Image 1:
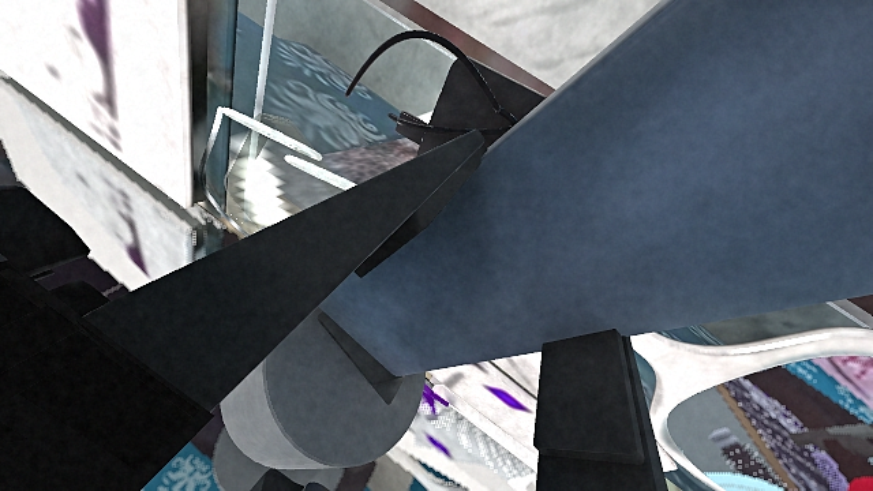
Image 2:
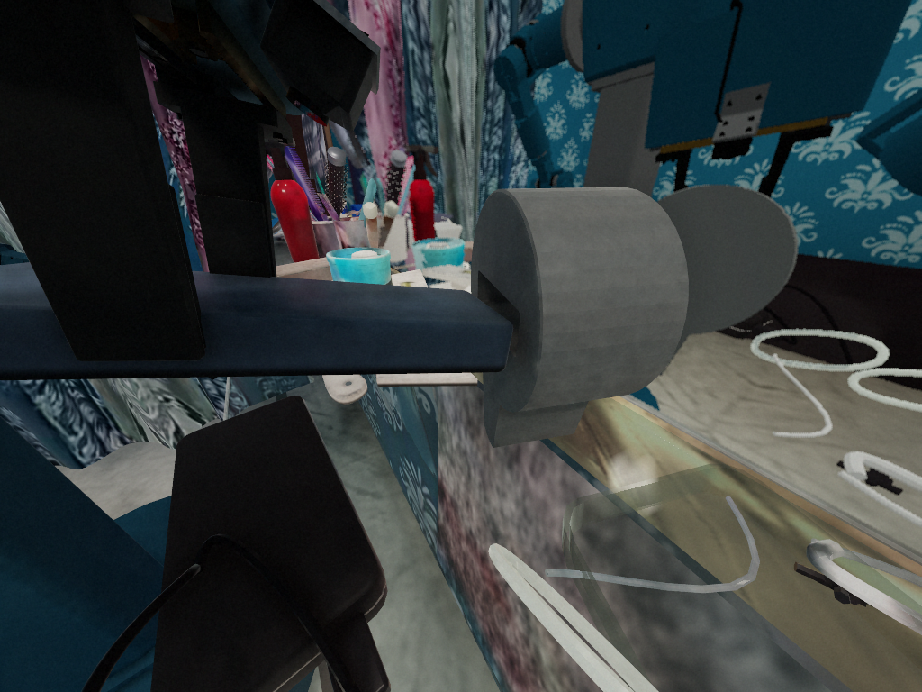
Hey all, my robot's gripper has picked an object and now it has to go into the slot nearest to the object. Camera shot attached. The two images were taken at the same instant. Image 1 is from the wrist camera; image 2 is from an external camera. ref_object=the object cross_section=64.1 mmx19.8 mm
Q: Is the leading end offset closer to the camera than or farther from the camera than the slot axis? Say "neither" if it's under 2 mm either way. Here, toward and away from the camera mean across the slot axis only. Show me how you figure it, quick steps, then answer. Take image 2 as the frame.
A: Image 2: leading end at (484, 324), slot at (493, 307)
Image 1: leading end at (365, 327), slot at (364, 349)
Let g be the gap along the axis, d the offset away from image 2's camera, and s the offset downward in image 2
s ≈ 7.8 mm
In image 2 it looks 4.8 mm out along the axis: 0.96 g + 0.29 d - 0.01 s = 4.8
In image 1 it looks -11.1 mm across the axis (down is positive): 0.64 d - 0.77 s = -11.1
Solving: g = 7.5 mm, d = -8.0 mm
So: closer

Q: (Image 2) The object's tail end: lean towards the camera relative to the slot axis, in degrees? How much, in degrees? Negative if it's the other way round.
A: 7

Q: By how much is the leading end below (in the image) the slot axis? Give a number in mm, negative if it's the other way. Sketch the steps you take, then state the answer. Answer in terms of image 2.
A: Leading end at (484, 324), slot at (493, 307)
Gap along the axis ≈ 7.5 mm
Pushed straight in, it lands at (500, 322)
Its miss has a component of 16.0 px down in the image
Scale that way ≈ 2.05 px/mm
Offset = 16.0 / 2.05 = 7.8 mm
So: 7.8

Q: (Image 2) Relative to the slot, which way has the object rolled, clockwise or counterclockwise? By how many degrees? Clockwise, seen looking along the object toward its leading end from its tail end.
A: counterclockwise, 7°

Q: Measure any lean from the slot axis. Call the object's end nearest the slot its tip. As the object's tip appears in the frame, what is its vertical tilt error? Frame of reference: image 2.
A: Tip tilted down
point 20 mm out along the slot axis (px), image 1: (386, 340)
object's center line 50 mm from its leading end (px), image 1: (417, 303)
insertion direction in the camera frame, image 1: [-0.74, 0.45, 0.50]
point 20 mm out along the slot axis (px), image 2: (454, 310)
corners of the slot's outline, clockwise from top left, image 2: (478, 269), (520, 312), (515, 358), (477, 303)
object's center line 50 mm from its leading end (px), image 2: (374, 320)
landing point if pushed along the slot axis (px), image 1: (357, 331)

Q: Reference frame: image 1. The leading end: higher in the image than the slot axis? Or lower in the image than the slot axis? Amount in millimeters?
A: higher, 11.1 mm

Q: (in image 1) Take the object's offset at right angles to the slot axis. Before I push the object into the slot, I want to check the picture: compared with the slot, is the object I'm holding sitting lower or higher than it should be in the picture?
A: higher
